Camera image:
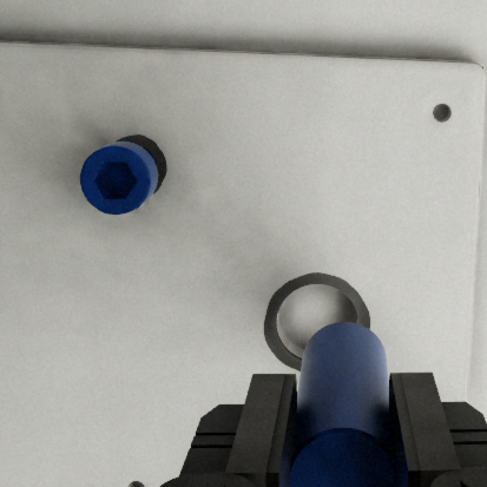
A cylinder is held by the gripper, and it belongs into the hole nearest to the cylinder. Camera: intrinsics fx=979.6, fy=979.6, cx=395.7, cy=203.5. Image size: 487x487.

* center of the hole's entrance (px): (317, 323)
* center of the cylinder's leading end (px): (344, 361)
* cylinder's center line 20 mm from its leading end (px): (343, 402)
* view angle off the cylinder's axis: 21 deg
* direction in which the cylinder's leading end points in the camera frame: [-0.04, -0.20, 0.98]
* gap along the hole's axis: 16.2 mm
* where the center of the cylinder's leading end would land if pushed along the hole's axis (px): (344, 335)

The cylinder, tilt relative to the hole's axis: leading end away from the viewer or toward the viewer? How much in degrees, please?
toward, 2 deg

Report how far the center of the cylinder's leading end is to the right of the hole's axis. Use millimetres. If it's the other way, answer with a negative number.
5.8

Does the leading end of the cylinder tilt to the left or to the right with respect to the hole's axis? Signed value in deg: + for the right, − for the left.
0

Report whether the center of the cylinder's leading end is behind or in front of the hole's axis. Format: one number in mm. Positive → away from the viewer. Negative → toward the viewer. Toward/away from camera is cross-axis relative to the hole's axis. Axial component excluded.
2.4

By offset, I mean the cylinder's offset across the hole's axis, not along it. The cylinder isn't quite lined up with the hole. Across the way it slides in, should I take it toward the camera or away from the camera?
toward
